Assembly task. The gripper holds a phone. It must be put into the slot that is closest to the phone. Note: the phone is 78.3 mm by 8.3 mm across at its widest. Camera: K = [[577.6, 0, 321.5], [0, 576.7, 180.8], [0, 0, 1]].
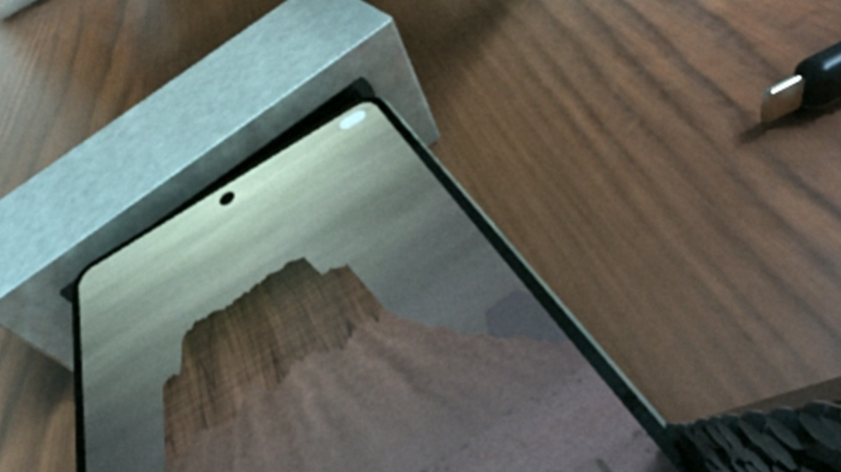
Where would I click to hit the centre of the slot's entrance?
[225, 194]
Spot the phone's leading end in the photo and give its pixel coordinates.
[230, 191]
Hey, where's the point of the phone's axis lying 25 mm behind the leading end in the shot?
[259, 271]
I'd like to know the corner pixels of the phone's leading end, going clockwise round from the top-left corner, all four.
[77, 267], [366, 91], [379, 118], [102, 286]
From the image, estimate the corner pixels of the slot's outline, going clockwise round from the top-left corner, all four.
[69, 284], [352, 83], [367, 112], [97, 305]
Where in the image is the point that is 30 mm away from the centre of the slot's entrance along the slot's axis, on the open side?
[270, 274]
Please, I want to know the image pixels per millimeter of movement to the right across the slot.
4.3
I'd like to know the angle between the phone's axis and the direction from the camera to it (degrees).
40
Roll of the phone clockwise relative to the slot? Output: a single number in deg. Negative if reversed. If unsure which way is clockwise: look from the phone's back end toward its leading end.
0
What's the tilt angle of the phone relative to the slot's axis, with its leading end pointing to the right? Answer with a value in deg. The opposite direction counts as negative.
6
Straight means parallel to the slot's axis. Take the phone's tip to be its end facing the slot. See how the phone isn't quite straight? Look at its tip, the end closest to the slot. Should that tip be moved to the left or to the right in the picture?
Left
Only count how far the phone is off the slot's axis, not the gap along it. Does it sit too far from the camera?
No.
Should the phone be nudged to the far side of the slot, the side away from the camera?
Yes
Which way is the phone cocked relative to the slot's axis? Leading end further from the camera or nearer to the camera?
nearer
